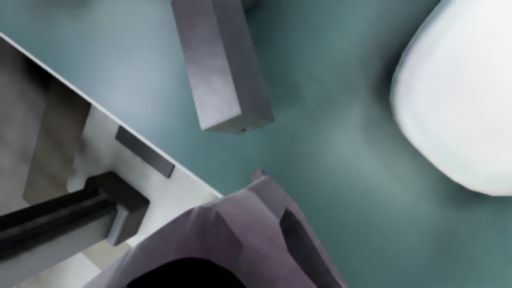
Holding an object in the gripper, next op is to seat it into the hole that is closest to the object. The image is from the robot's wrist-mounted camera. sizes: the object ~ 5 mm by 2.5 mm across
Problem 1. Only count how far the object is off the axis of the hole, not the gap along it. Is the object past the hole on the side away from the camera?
Yes
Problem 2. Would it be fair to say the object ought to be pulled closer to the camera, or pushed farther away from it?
pulled
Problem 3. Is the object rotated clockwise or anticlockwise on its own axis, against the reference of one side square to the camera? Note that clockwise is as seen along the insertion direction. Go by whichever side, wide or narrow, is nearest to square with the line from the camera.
Anticlockwise
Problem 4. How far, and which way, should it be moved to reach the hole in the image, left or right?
1.7 mm right
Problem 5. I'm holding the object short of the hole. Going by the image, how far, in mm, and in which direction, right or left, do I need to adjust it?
1.7 mm, right
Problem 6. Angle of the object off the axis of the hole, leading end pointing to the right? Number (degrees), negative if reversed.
-18
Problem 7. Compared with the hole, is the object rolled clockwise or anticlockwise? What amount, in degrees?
Unclear from this view: probably between 4 deg clockwise and 26 deg anticlockwise. I'd look again from closer, or from another side.
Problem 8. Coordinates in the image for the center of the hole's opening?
(249, 128)
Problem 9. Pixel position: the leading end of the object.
(255, 171)
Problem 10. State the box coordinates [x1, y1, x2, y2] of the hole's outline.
[240, 125, 257, 131]
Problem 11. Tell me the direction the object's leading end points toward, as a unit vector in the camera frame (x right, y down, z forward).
[-0.53, -0.80, 0.27]
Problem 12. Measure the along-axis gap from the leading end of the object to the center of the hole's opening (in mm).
13.8 mm
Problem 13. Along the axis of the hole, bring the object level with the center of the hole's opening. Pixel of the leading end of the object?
(244, 131)
